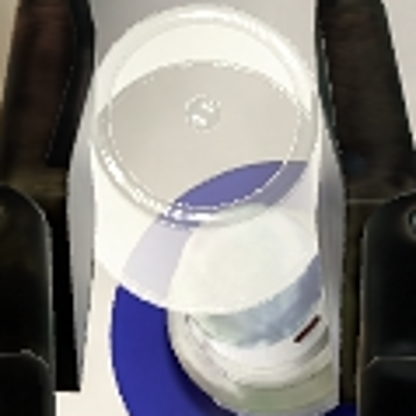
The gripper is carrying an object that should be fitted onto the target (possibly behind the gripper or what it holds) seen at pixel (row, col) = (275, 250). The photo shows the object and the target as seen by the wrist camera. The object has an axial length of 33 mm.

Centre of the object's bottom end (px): (204, 185)
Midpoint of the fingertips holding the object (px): (202, 73)
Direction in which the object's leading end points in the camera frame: [0.08, 0.29, 0.96]

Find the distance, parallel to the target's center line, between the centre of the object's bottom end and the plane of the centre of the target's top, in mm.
Can't tell exactly from nearly end-on: about 19 to 43 mm. A look from the side would help.
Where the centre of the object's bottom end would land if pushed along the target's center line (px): (230, 233)
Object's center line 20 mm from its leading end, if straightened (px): (181, 144)

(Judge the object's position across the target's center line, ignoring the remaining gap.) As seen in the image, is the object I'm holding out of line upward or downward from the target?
upward

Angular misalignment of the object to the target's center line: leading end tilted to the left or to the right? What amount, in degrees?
6° left
